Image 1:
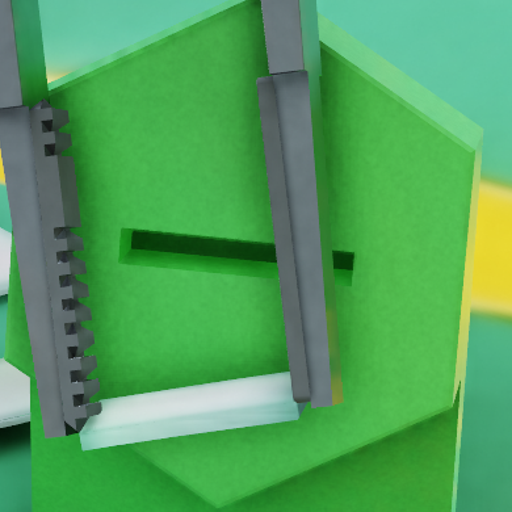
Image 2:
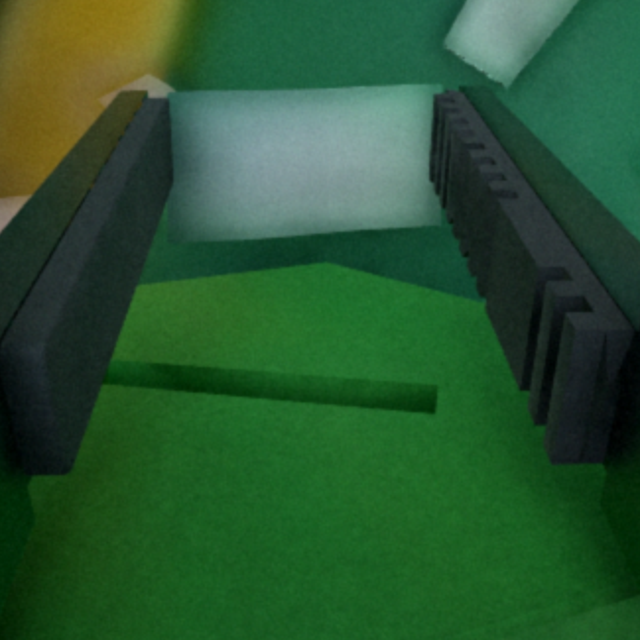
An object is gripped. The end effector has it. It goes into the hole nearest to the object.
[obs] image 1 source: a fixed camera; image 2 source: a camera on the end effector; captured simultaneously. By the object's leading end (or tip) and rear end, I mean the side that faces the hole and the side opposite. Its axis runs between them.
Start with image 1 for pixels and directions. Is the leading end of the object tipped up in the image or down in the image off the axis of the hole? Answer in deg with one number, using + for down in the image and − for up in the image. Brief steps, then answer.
Leading end at [209, 391]
20 mm back along its center line: [192, 424]
If it were straight, that would be at [190, 422]
The difference has a component of 2.7 px down in the image
At about 5.82 px/mm, that's 2.7 / 5.82 = 0.5 mm
Its rear end leans asin(0.5 / 20) = 1° that way, so its leading end points up in the image
=> -1
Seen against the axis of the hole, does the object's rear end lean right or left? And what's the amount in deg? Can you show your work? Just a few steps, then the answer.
Leading end at [209, 391]
20 mm back along its center line: [192, 424]
If it were straight, that would be at [190, 422]
The difference has a component of 1.4 px right
At about 5.96 px/mm, that's 1.4 / 5.96 = 0.2 mm
Its rear end leans asin(0.2 / 20) = 1° that way, so its leading end points left
=> Right, 1°
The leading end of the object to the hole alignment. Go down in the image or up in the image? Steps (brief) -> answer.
Leading end at [209, 391], hole at [236, 257]
Gap along the axis ≈ 11.9 mm
Pushed straight in, it lands at [219, 373]
Its miss has a component of 117.0 px down in the image
Scale that way ≈ 5.55 px/mm
Offset = 117.0 / 5.55 = 21.1 mm
=> Up
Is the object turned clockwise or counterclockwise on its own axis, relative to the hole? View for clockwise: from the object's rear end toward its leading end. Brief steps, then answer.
Across its leading end, its midline runs from [102, 406] to [316, 375]
Matched to the hole, that would run from [100, 380] to [317, 402]
So it's rolled about 14° counterclockwise
=> Counterclockwise
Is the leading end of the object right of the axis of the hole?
No
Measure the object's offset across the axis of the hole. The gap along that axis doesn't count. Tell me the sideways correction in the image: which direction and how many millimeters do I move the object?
Right, 3.1 mm
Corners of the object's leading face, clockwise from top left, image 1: [100, 398], [314, 367], [318, 384], [104, 415]
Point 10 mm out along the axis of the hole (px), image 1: [227, 269]
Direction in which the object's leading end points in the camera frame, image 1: [0.08, -0.22, 0.97]
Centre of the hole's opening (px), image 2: [257, 384]
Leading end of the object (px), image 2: [304, 235]
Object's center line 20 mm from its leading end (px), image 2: [300, 92]
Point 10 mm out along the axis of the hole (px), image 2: [254, 303]
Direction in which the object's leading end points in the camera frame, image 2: [0.03, 0.98, 0.20]
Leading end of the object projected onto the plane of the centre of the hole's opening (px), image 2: [306, 314]
